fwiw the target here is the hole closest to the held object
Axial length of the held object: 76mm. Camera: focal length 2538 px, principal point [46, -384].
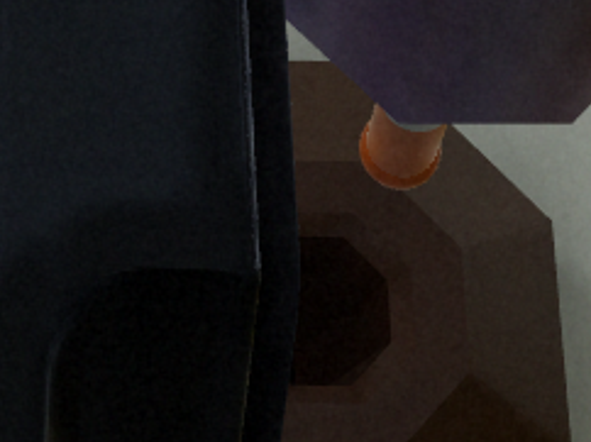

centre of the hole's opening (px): [322, 307]
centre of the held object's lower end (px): [396, 159]
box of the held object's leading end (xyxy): [359, 123, 433, 196]
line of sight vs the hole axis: 15°
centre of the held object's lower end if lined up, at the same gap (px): [494, 164]
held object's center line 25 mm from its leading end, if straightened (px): [514, 46]
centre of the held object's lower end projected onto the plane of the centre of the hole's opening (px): [246, 304]

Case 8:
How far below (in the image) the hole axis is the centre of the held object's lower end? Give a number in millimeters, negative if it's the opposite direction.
-0.1

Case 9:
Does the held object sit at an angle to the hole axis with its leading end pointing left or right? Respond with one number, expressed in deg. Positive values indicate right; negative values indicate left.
8

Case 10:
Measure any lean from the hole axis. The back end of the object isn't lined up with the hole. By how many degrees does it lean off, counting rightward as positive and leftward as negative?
-8°

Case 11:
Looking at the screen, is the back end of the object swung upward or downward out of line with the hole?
upward

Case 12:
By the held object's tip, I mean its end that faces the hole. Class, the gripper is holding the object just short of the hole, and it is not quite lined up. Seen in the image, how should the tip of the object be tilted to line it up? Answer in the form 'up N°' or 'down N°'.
up 4°
